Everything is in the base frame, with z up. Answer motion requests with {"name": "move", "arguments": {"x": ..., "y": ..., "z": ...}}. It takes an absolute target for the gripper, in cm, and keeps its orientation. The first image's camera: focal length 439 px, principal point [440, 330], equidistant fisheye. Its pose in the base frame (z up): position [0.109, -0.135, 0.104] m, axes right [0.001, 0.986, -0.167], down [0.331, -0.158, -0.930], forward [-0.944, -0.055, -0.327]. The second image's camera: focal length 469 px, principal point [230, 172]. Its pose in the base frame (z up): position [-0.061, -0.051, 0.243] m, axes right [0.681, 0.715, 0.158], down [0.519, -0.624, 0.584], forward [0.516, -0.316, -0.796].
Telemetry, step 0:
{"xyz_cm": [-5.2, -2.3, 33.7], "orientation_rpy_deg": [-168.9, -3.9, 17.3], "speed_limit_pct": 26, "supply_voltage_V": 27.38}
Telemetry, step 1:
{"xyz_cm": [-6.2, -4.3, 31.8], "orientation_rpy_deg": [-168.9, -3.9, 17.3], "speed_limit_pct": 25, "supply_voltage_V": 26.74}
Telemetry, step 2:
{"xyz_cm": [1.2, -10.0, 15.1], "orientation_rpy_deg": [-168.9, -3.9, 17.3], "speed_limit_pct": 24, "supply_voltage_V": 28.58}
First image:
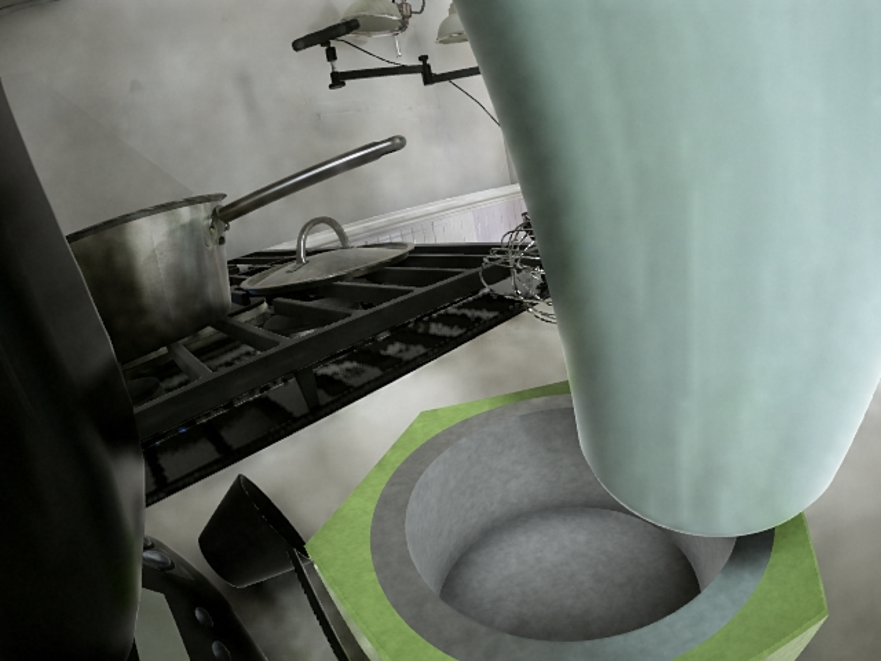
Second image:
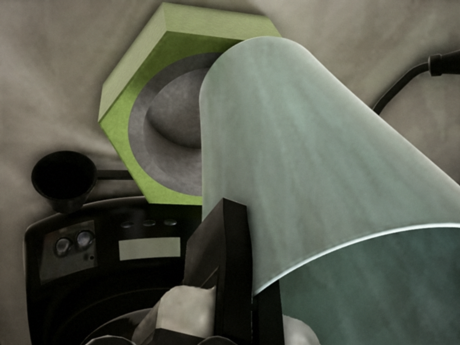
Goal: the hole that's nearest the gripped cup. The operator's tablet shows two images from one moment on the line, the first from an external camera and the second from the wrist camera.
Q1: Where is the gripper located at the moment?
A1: [1.2, -10.0, 15.1]

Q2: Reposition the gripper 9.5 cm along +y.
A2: {"name": "move", "arguments": {"x": 1.2, "y": -0.5, "z": 15.1}}
